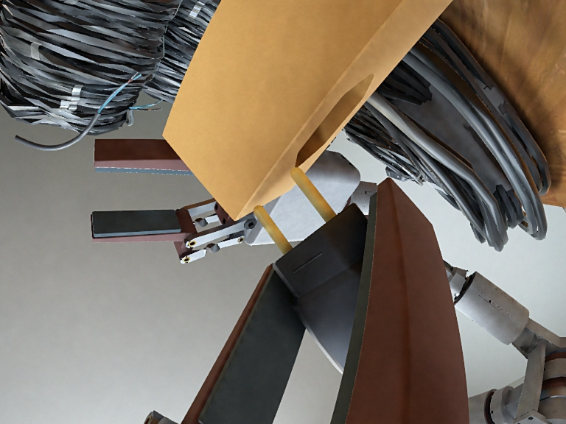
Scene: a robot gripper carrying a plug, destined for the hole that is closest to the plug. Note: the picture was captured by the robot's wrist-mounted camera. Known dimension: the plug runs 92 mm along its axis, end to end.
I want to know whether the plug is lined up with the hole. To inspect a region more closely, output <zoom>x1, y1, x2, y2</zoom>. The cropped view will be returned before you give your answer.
<zoom>80, 30, 430, 380</zoom>
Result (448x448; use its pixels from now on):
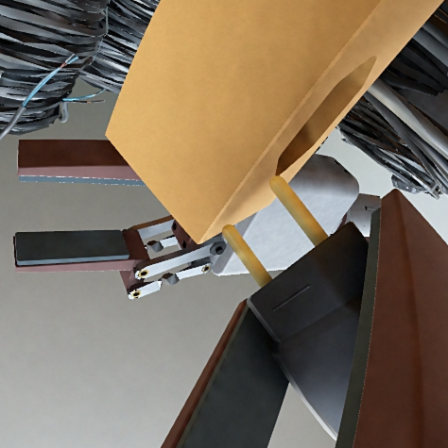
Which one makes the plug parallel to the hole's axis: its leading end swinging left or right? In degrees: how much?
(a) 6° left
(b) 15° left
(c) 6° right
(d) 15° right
a
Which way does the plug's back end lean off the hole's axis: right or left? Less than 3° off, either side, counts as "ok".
Left
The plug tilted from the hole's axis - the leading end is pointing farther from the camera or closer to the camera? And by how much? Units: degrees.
Farther, 3°
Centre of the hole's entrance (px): [323, 119]
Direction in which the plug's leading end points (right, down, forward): [-0.59, -0.79, 0.16]
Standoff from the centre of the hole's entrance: 2 mm
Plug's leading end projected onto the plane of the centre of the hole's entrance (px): [241, 196]
